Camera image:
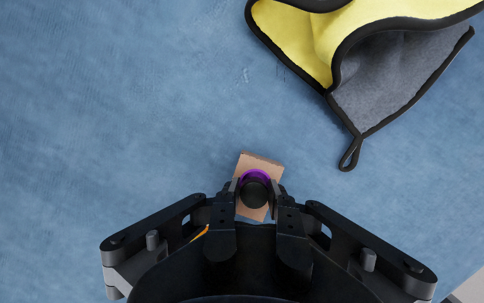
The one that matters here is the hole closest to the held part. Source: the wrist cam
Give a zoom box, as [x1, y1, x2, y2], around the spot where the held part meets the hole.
[180, 140, 280, 240]
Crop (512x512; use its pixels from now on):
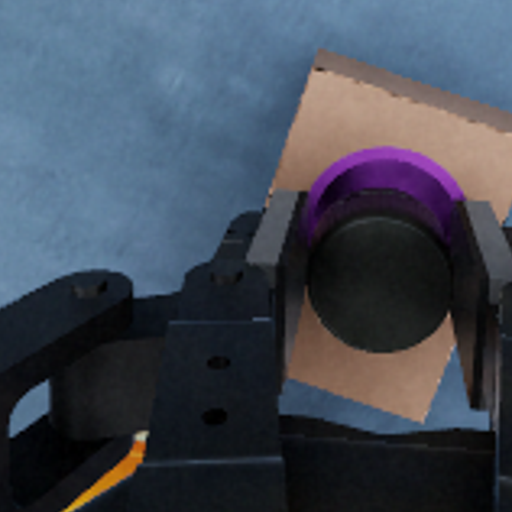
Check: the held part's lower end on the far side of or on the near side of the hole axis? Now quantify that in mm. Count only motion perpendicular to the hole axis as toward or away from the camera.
Far side, 4.3 mm
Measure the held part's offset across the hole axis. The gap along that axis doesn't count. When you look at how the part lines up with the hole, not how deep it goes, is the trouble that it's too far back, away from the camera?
Yes
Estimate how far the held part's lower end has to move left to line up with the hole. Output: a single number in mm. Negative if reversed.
-1.7
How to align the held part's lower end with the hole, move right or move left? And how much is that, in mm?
Right, 1.7 mm
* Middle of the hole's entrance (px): [385, 229]
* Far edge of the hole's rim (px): [389, 298]
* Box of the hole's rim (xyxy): [312, 159, 459, 297]
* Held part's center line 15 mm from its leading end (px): [380, 281]
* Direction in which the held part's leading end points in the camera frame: [0.05, -0.11, 0.99]
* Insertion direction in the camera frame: [0.06, -0.17, 0.98]
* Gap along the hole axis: 1.9 mm
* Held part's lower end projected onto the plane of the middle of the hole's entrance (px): [378, 249]
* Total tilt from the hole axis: 4 degrees
